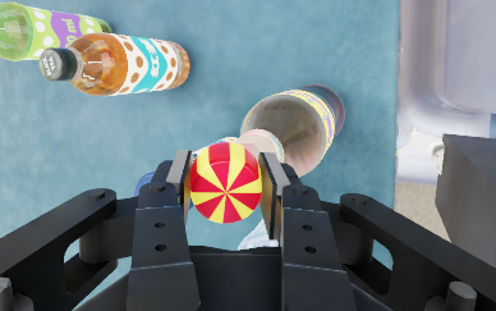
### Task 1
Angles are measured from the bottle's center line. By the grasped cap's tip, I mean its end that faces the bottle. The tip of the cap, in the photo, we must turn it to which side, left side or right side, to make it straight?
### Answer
right
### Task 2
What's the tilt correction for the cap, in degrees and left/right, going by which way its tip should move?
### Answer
25° right
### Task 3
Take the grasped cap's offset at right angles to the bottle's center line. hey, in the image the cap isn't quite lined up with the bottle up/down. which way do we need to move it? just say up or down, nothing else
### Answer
down
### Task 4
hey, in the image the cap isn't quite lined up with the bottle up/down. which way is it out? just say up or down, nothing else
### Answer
up
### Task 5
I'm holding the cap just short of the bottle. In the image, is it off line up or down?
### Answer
up
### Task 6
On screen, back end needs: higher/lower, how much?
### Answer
Higher, 6°
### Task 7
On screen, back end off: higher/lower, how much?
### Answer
Lower, 6°
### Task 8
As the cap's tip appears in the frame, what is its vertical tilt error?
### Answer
Tip tilted up
